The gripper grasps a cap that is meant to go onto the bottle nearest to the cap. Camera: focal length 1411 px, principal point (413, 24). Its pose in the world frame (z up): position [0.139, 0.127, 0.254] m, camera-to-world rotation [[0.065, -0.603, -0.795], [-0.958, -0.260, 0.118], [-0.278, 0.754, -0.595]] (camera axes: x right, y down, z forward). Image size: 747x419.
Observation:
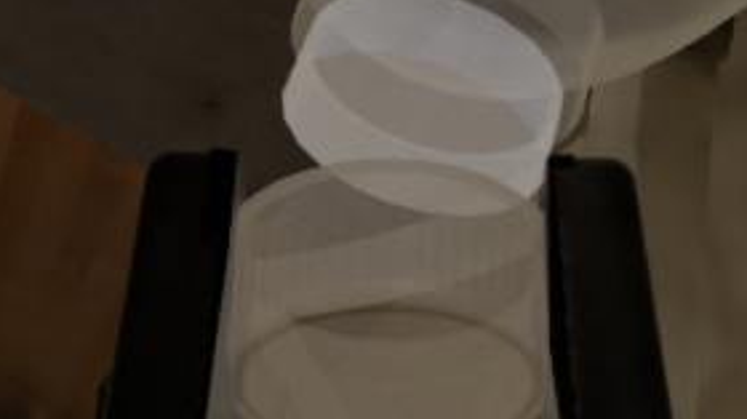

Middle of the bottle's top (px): (411, 139)
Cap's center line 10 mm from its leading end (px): (388, 370)
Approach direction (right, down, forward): [0.28, -0.75, 0.60]
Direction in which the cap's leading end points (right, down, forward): [0.00, -0.74, 0.67]
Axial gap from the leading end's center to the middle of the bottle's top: 0.0062 m
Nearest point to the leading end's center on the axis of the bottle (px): (388, 205)
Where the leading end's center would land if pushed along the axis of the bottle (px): (410, 196)
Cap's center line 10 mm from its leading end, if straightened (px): (352, 369)

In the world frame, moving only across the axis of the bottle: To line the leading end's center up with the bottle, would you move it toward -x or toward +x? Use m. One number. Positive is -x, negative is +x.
-0.0086

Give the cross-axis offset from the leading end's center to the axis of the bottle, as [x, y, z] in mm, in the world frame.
[8.6, 0.5, 0.0]

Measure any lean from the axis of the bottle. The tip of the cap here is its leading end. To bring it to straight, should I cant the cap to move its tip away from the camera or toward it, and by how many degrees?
Tip toward the camera, 7°

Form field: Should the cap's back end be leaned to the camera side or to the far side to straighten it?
The back end should be leaned 7° to the far side.

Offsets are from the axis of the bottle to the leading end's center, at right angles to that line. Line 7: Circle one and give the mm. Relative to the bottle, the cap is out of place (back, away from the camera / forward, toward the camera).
Back, away from the camera, 8.4 mm

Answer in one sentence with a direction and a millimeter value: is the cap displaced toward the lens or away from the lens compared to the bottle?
It is displaced 8.4 mm away from the lens.

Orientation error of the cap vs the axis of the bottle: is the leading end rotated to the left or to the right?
Left

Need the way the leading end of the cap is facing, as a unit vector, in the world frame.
[-0.08, 0.27, -0.96]
